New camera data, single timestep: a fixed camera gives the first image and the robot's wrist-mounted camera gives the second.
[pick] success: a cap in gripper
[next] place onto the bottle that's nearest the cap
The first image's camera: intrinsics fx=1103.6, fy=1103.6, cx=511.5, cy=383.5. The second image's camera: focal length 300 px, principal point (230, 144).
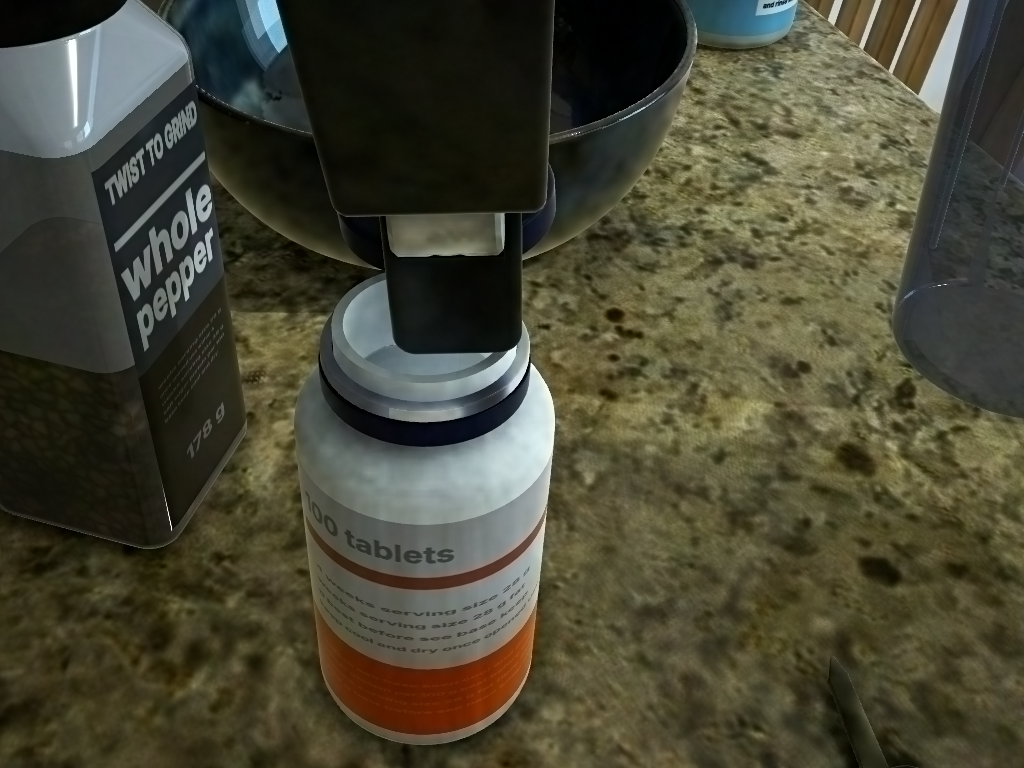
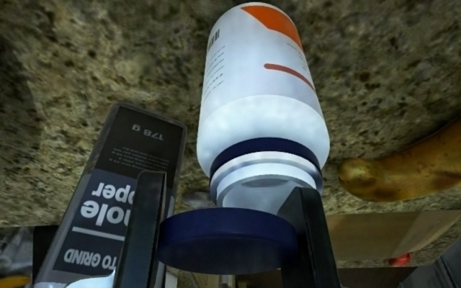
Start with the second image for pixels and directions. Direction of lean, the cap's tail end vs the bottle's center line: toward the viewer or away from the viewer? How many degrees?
6.8° away
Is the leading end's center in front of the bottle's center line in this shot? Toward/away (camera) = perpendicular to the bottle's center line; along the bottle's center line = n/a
Yes
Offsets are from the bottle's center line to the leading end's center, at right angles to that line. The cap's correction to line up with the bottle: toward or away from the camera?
Away
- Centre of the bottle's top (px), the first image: (425, 321)
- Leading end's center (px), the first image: (448, 213)
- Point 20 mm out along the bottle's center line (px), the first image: (424, 226)
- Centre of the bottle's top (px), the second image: (266, 204)
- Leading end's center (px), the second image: (226, 235)
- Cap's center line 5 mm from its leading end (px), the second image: (226, 253)
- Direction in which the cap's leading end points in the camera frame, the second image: [0.00, -0.81, 0.59]
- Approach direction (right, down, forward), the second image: [0.01, -0.73, 0.68]
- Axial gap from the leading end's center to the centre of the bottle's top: 13.8 mm
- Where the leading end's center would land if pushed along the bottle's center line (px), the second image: (226, 193)
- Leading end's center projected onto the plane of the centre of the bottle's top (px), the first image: (447, 275)
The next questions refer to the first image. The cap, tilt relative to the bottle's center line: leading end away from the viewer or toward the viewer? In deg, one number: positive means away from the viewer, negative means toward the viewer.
1.1
